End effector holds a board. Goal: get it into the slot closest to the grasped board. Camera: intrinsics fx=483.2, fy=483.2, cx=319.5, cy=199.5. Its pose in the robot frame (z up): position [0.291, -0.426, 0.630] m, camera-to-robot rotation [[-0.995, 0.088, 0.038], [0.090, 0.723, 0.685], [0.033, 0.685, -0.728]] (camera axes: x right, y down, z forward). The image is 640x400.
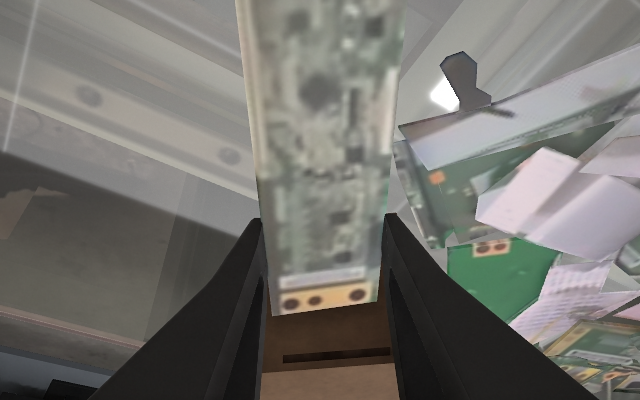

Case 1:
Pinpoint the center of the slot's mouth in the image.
(336, 355)

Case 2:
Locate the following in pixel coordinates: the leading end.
(324, 306)

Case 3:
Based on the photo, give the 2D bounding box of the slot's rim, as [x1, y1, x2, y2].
[282, 346, 391, 363]

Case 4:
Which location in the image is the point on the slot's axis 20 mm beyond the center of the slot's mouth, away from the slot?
(332, 321)

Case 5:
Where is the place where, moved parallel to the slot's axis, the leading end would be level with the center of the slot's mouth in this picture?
(327, 327)

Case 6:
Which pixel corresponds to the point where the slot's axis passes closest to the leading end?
(333, 334)

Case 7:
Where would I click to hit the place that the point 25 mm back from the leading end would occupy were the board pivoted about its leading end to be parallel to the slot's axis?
(317, 256)

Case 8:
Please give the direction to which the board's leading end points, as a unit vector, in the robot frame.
[0.08, 0.99, 0.06]

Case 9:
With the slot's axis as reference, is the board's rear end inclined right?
yes

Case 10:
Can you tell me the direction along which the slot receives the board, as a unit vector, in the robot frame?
[0.00, 1.00, 0.00]

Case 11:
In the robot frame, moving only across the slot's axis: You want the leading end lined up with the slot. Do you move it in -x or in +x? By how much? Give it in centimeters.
0.24 cm -x

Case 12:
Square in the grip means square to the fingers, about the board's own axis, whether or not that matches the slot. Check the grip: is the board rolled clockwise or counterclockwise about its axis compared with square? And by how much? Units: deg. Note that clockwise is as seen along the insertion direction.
8° counterclockwise

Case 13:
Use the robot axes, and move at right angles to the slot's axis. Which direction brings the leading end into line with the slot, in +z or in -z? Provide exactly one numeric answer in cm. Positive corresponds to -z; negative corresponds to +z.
-1.05

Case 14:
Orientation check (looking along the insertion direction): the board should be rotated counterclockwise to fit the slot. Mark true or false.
False

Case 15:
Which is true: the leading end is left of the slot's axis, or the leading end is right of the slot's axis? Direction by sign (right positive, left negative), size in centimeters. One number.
-0.16

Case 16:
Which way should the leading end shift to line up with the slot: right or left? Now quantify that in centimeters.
0.16 cm right

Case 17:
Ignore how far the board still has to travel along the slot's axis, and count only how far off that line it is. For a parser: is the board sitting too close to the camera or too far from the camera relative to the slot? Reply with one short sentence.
It is too far from the camera.

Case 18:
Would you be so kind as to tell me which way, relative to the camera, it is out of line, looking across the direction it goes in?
Away from the camera

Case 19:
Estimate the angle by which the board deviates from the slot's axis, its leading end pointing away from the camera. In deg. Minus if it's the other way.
-3

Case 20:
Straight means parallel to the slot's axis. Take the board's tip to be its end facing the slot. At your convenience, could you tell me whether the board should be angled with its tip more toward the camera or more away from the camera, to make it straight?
Away

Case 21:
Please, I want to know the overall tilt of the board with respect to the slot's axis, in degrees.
6
